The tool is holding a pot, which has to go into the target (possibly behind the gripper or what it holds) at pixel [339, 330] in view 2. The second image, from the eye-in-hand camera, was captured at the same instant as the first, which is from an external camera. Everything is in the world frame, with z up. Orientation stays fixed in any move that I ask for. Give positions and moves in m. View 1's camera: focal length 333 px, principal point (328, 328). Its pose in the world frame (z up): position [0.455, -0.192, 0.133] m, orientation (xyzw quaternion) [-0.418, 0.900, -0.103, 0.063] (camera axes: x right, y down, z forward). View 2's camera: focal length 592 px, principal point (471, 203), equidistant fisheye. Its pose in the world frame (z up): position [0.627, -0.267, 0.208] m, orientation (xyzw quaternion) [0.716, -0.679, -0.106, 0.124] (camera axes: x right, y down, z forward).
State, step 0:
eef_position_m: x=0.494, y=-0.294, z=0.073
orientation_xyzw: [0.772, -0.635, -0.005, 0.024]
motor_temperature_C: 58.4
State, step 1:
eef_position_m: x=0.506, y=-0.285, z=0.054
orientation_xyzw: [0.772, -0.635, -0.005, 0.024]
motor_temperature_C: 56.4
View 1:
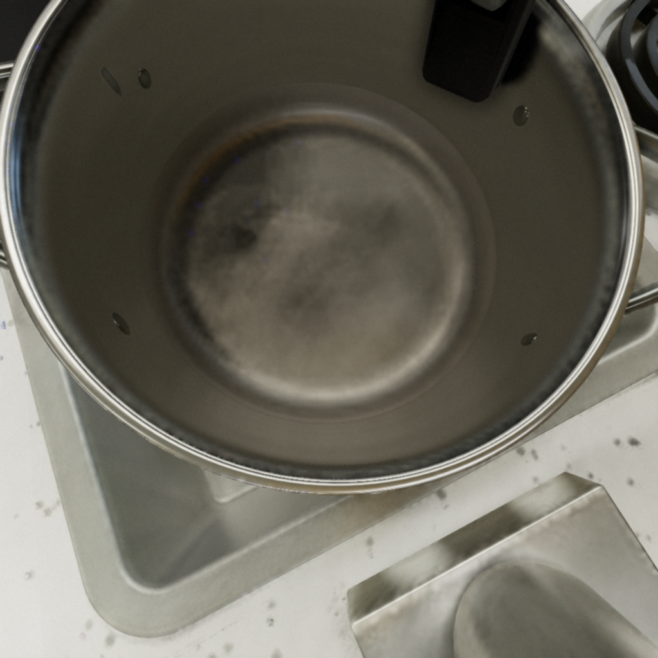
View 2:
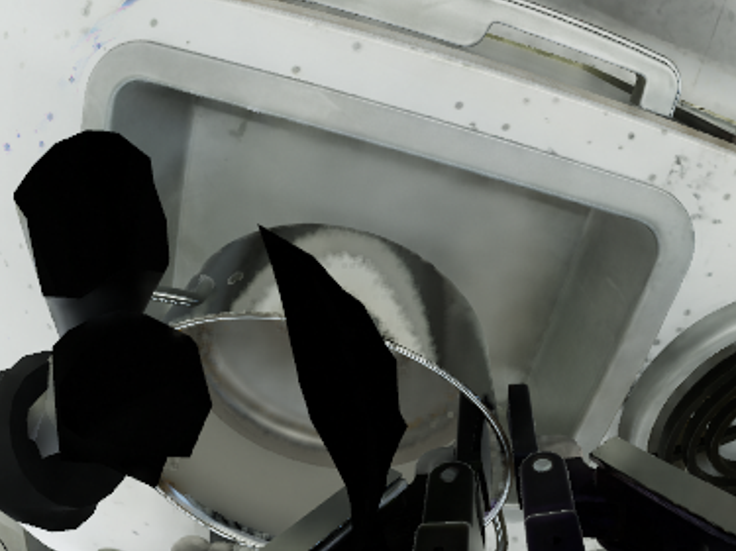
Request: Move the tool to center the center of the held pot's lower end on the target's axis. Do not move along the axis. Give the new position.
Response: x=0.505, y=-0.285, z=0.054

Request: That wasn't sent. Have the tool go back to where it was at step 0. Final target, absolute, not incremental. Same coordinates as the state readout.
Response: x=0.494, y=-0.294, z=0.073

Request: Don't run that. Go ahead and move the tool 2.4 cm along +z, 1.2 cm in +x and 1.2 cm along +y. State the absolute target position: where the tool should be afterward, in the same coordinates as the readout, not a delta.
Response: x=0.518, y=-0.273, z=0.078
